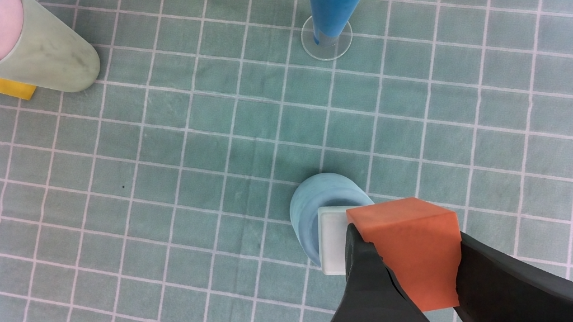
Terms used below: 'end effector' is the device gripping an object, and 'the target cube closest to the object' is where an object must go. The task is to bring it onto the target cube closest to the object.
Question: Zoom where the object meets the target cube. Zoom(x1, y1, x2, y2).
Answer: zoom(250, 140, 430, 320)
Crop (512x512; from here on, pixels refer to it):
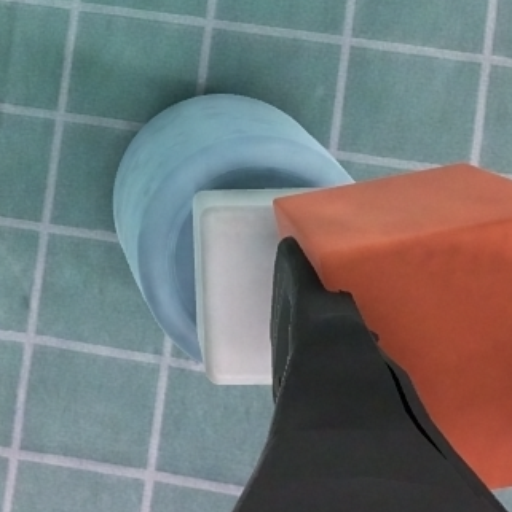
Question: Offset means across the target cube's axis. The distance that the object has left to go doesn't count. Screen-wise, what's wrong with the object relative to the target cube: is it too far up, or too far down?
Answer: It's too far up on the screen.
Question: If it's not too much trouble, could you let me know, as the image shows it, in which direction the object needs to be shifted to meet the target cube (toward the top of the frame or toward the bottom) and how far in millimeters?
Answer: Toward the bottom of the frame, 6 mm
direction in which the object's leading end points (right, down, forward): [0.05, -0.02, 1.00]
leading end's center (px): (386, 274)
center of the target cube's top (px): (292, 297)
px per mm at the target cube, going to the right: 5.3
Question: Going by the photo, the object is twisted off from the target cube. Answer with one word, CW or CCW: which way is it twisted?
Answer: CCW
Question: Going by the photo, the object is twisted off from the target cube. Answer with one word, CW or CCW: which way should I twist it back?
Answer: CW
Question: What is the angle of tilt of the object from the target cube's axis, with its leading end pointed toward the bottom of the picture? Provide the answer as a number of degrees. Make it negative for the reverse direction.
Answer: -4
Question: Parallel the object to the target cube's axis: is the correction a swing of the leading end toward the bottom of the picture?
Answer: yes
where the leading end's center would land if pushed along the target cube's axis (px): (374, 265)
